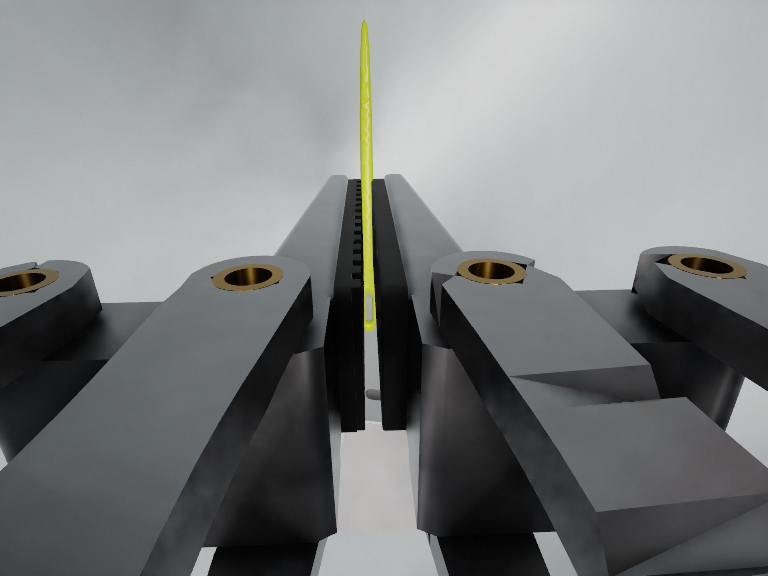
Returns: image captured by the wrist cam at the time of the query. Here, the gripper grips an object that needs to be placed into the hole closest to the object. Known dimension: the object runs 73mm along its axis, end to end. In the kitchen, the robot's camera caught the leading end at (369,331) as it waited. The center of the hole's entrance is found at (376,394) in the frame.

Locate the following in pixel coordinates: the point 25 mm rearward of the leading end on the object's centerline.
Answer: (367,245)

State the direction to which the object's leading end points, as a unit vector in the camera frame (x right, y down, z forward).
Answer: [0.00, 0.88, 0.47]

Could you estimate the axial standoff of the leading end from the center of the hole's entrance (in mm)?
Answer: 19.0

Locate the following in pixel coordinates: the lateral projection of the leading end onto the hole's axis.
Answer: (389,340)

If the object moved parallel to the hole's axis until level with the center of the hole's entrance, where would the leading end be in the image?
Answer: (357,385)

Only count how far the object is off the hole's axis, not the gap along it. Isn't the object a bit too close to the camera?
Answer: No

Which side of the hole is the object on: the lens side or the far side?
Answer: the far side

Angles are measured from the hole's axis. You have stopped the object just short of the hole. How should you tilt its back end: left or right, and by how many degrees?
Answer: Right, 11°

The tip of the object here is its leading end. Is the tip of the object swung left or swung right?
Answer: It's swung right.

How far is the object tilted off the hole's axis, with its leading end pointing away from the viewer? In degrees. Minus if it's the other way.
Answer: 1
